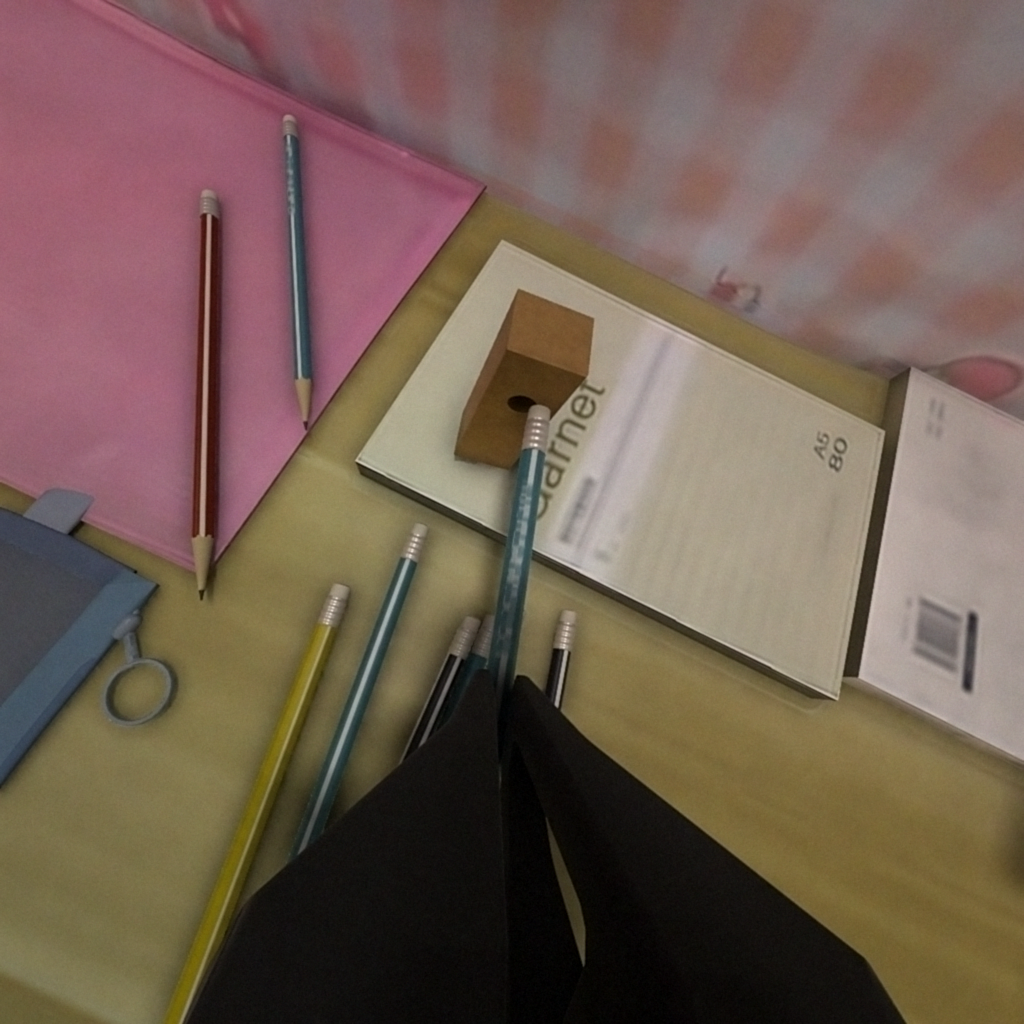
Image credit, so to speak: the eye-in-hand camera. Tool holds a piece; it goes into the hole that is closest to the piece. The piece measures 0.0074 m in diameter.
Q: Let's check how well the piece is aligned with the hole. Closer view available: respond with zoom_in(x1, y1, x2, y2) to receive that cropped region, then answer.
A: zoom_in(480, 380, 600, 500)
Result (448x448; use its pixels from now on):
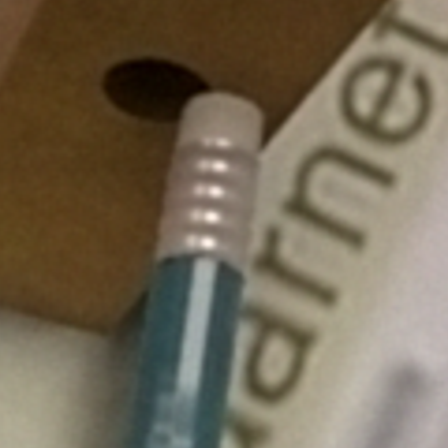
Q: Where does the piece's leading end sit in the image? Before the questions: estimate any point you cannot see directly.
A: [224, 110]
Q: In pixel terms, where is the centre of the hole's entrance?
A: [156, 91]
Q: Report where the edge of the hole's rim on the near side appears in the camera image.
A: [160, 58]
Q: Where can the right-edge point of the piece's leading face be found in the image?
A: [264, 117]
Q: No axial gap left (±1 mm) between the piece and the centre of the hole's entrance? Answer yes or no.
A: yes
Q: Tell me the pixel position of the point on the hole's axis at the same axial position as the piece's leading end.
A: [156, 96]
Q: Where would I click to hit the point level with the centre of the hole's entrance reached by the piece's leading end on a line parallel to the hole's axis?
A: [224, 105]
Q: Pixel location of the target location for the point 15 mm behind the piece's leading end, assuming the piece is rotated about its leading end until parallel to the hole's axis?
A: [199, 274]
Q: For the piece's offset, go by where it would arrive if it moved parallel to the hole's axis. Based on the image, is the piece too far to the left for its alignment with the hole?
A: No
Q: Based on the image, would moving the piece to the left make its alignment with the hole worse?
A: No
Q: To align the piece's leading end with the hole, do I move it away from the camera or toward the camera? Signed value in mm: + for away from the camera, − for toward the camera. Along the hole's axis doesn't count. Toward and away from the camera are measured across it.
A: -0.6
